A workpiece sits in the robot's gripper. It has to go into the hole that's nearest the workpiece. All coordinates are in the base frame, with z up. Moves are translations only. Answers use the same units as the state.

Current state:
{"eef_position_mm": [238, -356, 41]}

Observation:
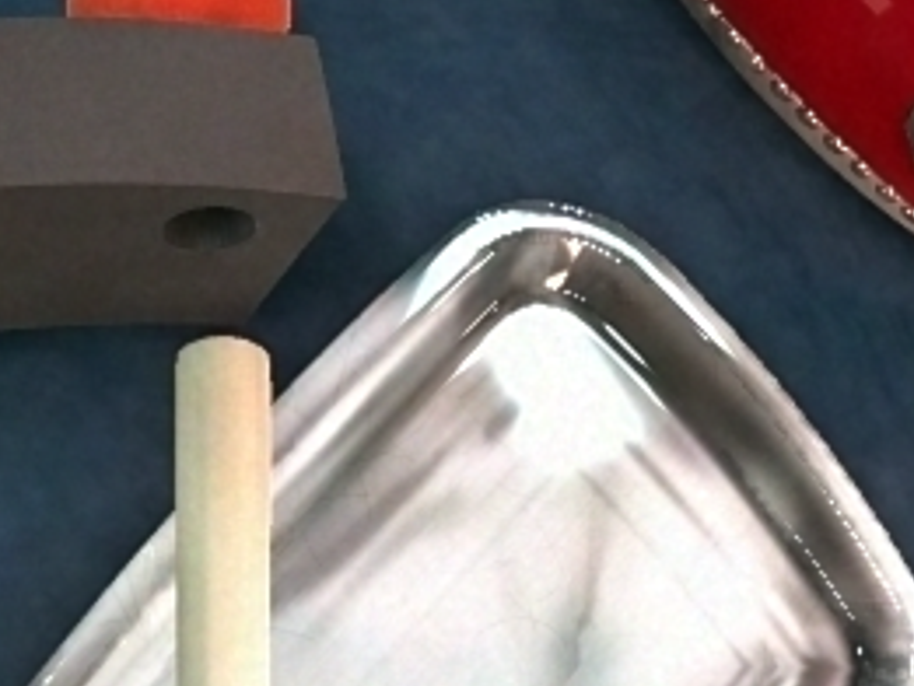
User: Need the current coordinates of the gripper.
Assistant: [238, -356, 41]
